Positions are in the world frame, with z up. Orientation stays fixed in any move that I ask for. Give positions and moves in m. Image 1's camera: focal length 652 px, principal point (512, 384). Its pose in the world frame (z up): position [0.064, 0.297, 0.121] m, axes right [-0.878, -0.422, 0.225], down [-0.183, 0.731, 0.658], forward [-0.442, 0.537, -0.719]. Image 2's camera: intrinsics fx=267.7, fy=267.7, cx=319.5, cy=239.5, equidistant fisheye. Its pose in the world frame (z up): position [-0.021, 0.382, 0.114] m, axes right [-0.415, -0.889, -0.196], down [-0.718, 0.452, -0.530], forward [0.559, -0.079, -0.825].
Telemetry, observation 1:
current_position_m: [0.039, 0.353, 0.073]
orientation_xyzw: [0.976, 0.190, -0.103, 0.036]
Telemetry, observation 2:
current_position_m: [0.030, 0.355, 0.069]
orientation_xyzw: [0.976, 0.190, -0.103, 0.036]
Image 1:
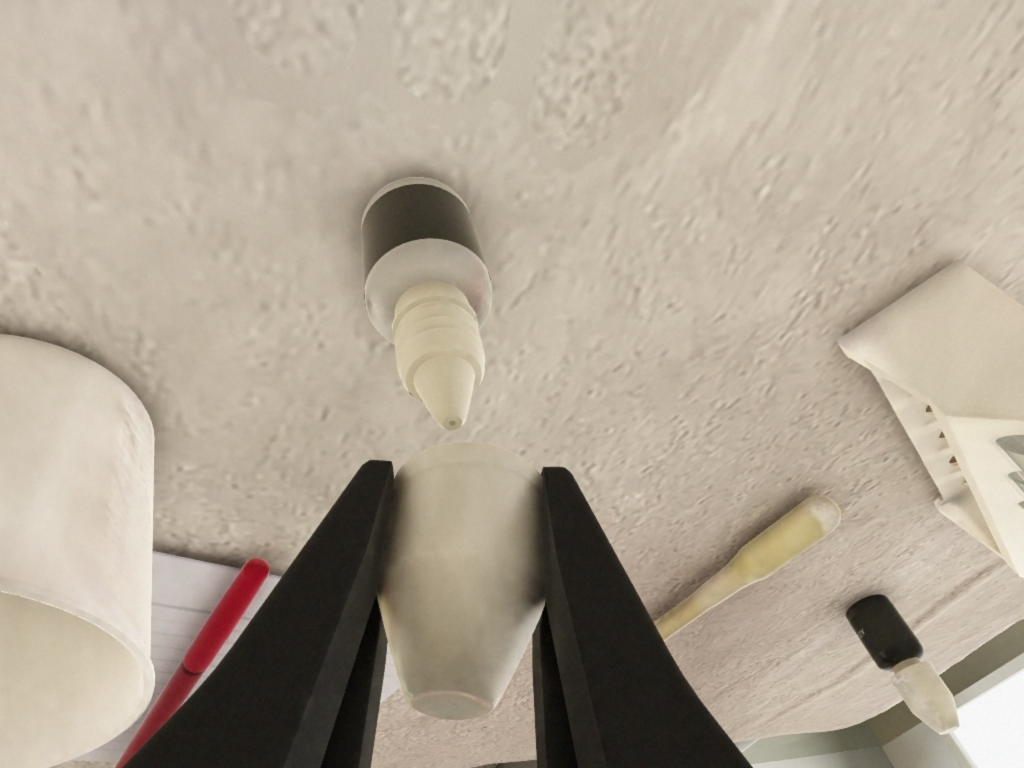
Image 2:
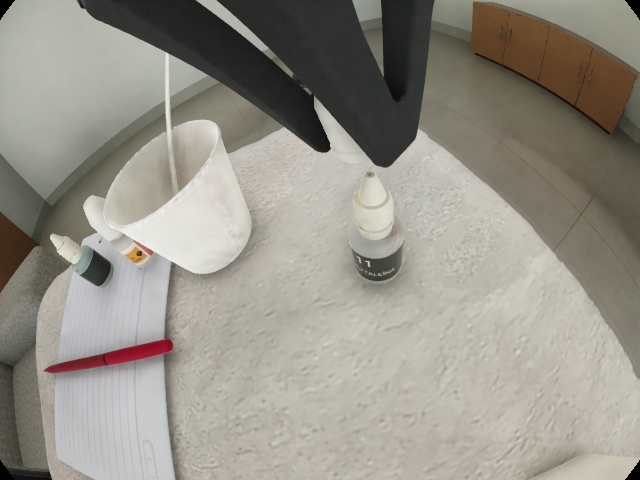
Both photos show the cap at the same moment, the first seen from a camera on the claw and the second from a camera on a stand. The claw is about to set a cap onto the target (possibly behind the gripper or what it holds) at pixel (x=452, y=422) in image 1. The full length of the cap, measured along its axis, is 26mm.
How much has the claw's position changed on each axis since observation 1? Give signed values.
[-0.009, 0.002, -0.004]
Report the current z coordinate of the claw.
0.069
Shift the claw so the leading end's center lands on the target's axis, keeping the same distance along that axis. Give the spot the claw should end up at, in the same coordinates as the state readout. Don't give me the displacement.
[0.030, 0.355, 0.069]
